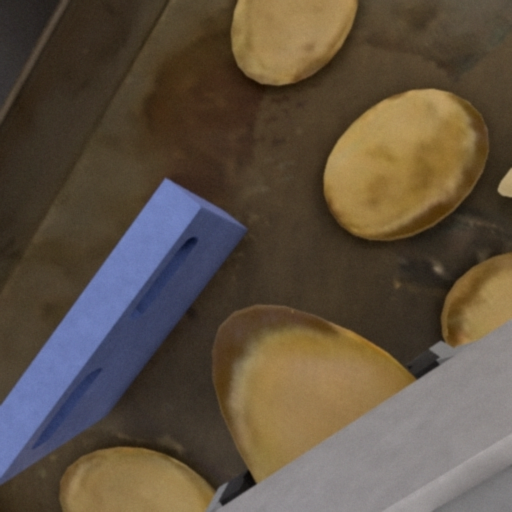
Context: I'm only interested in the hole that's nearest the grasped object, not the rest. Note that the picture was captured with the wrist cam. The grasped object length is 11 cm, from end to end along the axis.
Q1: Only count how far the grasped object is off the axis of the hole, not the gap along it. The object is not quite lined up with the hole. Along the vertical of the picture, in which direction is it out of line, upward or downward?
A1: Upward
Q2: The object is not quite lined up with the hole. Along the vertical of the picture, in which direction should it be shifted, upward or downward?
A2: Downward
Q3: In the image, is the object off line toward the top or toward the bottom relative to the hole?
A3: Toward the top
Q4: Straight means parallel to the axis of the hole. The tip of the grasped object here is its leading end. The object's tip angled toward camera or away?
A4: away
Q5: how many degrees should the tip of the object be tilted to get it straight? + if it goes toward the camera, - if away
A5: +2°
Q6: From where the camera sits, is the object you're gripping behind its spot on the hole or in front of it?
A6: In front
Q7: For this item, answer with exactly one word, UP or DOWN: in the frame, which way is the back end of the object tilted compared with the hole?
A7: DOWN
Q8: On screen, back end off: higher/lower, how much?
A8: Lower, 8°
